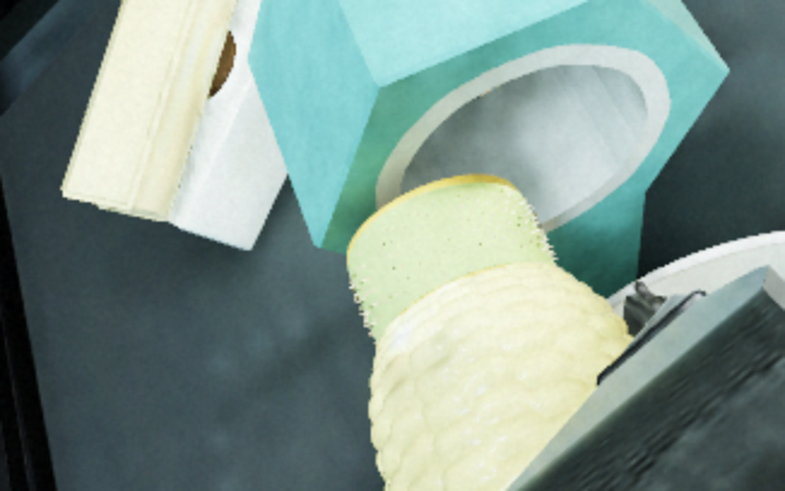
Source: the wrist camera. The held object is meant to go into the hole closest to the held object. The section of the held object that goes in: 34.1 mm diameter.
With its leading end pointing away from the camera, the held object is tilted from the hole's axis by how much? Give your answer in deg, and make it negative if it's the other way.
-3
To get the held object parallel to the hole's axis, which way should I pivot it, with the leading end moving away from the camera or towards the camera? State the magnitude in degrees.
away, 3°
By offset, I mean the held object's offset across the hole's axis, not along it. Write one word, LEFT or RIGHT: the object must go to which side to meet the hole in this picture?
RIGHT
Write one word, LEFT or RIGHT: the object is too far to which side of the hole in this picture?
LEFT
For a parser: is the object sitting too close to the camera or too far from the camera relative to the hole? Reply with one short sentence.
It is too far from the camera.
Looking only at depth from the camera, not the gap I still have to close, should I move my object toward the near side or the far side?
Toward the near side.
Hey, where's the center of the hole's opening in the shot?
[526, 159]
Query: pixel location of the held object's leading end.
[434, 230]
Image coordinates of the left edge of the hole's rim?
[405, 218]
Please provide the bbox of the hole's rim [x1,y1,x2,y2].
[400, 64, 647, 240]
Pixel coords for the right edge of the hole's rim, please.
[647, 101]
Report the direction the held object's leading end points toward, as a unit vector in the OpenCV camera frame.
[-0.37, -0.80, 0.47]
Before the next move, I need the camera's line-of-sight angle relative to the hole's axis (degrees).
58°
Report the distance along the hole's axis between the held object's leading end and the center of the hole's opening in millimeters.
2.0 mm
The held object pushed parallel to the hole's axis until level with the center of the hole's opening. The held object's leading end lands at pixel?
[428, 218]
